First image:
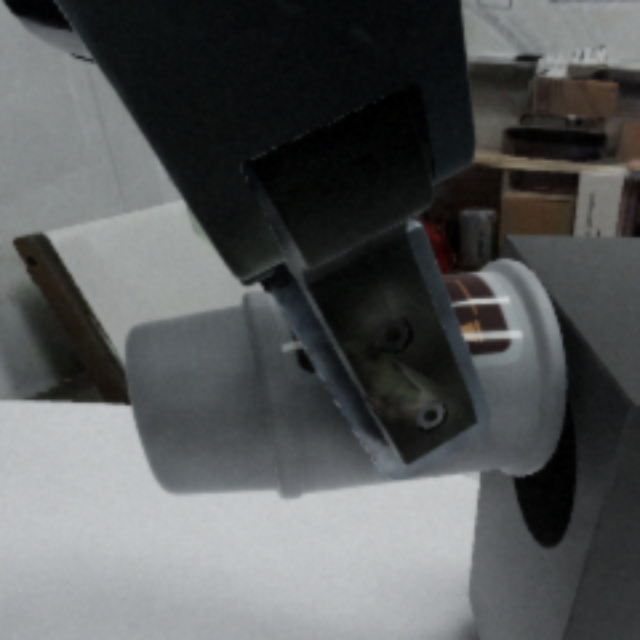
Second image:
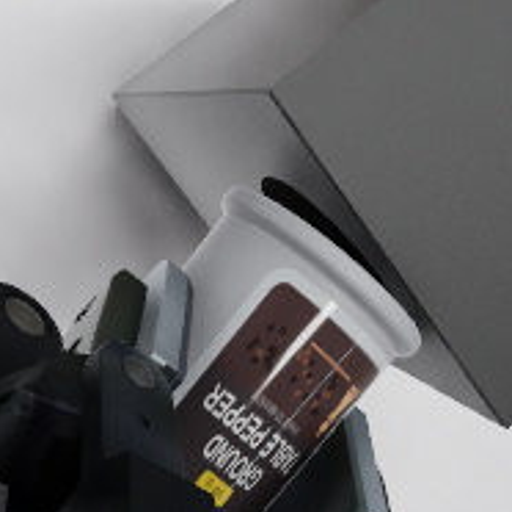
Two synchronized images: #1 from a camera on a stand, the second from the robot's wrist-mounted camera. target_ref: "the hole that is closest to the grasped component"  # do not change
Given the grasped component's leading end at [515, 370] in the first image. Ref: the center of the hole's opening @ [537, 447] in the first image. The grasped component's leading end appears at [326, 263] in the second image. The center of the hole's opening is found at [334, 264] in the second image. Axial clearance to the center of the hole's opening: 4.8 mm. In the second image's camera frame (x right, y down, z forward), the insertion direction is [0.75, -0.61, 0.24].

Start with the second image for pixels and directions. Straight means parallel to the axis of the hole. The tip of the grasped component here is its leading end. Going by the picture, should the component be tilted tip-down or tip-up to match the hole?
tip-down
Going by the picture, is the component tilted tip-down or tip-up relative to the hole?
tip-up
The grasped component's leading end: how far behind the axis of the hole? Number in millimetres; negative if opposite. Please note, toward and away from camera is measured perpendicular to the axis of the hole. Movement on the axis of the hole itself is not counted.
-17.2
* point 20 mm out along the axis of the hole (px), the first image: [449, 454]
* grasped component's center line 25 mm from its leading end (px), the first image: [403, 385]
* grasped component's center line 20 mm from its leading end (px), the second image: [256, 348]
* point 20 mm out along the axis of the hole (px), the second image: [260, 330]
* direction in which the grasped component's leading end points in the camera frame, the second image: [0.64, -0.74, 0.21]
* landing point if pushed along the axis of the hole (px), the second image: [345, 246]
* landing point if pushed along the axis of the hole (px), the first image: [536, 370]
